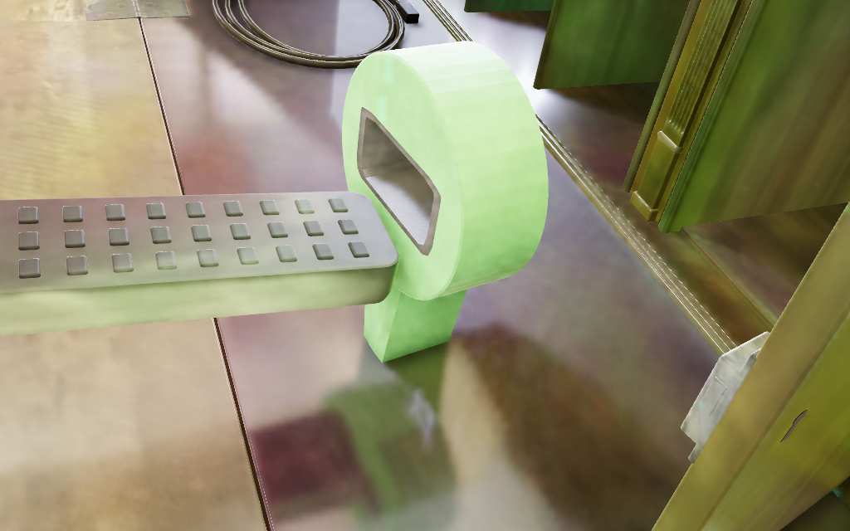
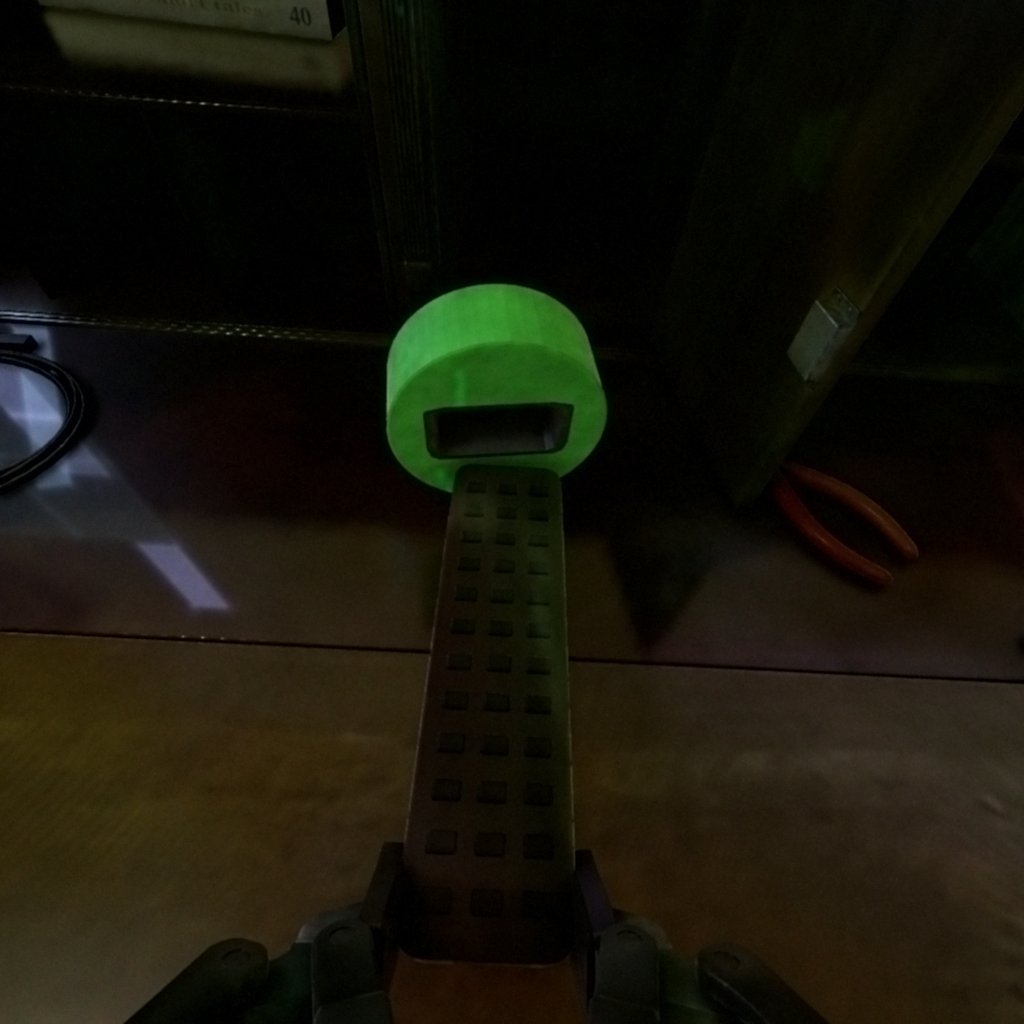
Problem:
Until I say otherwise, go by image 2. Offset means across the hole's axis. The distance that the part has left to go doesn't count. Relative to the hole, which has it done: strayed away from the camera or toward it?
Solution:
away
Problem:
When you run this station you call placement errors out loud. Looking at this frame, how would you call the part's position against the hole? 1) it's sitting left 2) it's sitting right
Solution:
2
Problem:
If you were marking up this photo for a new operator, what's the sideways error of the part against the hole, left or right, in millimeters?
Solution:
Right, 0.9 mm
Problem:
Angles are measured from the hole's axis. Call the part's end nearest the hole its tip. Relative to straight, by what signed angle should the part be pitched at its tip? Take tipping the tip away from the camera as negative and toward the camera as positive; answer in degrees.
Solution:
+7°
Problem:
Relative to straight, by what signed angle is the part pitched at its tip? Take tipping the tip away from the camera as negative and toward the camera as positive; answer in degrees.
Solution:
-7°
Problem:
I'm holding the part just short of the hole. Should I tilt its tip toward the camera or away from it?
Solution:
Toward the camera.
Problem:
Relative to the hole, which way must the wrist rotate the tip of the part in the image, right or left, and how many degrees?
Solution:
Left, 8 degrees
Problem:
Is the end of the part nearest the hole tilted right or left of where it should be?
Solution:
right
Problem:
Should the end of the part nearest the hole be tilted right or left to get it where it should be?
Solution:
left
